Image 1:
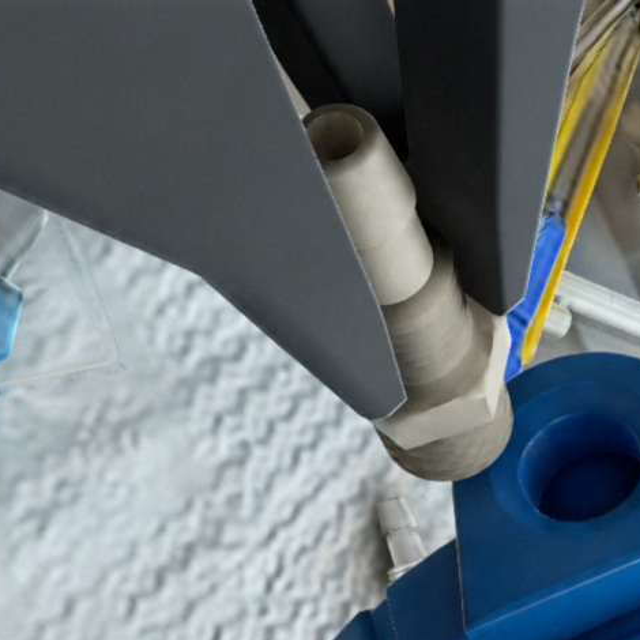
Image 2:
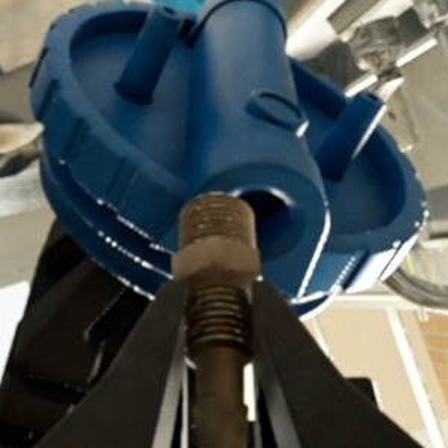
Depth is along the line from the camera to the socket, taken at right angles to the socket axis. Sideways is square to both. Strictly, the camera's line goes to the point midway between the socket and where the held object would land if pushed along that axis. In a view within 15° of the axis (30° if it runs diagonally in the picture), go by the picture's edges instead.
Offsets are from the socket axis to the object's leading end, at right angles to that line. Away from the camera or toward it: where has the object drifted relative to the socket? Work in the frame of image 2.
Toward it

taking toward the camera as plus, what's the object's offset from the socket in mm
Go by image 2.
+8 mm

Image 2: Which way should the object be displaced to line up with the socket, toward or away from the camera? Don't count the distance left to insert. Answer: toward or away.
away

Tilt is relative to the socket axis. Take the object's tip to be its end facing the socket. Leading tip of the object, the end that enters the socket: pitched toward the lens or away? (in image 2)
Toward the lens

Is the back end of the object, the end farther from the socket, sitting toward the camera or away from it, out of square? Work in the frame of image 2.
Away from it

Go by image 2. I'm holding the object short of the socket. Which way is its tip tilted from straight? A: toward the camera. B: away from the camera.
A

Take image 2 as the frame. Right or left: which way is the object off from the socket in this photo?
It's off to the left.

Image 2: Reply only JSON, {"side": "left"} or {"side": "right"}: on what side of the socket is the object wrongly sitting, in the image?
{"side": "left"}
